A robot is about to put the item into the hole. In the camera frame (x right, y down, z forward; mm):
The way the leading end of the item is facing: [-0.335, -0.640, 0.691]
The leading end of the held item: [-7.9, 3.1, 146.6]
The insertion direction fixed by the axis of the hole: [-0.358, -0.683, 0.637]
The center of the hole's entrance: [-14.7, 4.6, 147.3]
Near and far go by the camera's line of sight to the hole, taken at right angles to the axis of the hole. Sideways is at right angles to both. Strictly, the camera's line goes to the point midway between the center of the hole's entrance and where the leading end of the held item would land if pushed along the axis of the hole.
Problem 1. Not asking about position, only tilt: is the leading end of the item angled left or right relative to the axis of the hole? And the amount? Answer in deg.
0°
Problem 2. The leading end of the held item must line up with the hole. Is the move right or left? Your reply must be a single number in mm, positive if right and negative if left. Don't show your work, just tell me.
-7
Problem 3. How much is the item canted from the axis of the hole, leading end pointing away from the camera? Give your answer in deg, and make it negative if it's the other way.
4
